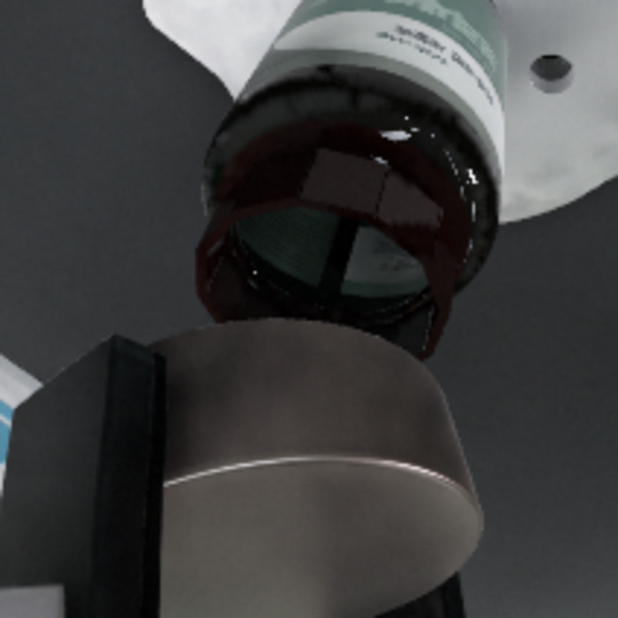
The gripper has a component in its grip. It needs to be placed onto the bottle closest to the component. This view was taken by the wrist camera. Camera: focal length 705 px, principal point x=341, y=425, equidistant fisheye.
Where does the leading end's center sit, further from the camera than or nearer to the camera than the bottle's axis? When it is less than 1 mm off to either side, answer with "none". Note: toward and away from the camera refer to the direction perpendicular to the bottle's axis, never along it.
Nearer

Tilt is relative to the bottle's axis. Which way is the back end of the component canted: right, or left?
It's canted right.

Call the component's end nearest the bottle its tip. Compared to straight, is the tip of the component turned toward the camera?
No

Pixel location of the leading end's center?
x=252, y=457

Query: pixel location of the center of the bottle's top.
x=317, y=302

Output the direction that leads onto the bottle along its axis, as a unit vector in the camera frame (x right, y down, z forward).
[0.20, -0.82, 0.54]

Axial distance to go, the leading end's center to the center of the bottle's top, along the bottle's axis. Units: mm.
41.1 mm

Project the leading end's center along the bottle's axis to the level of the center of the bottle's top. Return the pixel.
x=317, y=254
